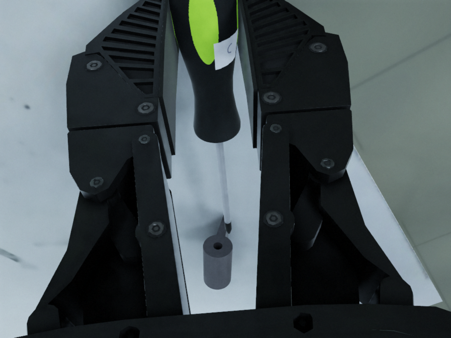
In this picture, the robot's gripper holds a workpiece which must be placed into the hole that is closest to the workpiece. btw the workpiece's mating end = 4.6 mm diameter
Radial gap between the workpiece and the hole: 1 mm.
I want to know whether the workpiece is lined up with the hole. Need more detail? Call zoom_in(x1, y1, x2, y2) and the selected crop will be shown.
zoom_in(180, 190, 280, 290)
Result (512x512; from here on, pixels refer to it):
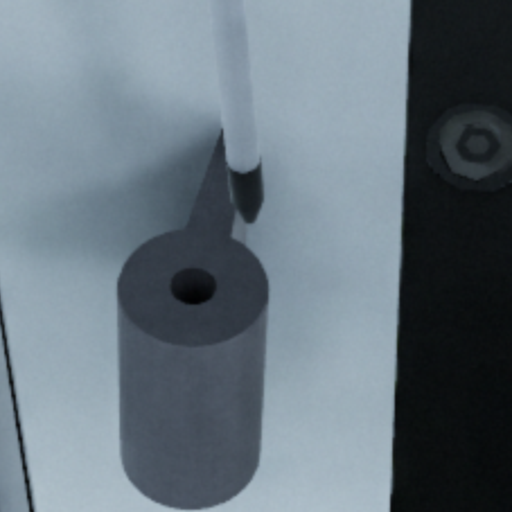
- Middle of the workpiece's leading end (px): [250, 219]
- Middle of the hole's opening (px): [193, 286]
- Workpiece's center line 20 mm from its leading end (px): [241, 136]
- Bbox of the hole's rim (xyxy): [170, 267, 216, 304]
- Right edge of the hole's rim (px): [216, 286]
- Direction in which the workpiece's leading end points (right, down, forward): [0.06, 0.65, 0.75]
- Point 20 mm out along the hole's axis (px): [194, 190]
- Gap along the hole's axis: 16.5 mm
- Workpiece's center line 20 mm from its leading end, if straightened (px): [254, 116]
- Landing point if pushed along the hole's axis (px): [246, 297]

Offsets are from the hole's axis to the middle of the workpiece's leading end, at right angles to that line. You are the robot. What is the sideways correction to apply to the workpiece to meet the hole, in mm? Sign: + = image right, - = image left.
-7.6 mm

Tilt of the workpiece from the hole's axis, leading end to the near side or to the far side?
Far side

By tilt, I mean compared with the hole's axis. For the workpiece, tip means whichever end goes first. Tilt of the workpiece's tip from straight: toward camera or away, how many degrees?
Away, 9°

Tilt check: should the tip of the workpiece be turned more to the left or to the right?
left

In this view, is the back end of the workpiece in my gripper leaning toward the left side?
Yes

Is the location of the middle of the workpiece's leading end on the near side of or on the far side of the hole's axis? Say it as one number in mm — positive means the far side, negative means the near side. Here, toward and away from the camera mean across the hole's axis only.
-1.8

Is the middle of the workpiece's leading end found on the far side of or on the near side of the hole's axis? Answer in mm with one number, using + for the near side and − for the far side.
1.8
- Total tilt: 11 degrees
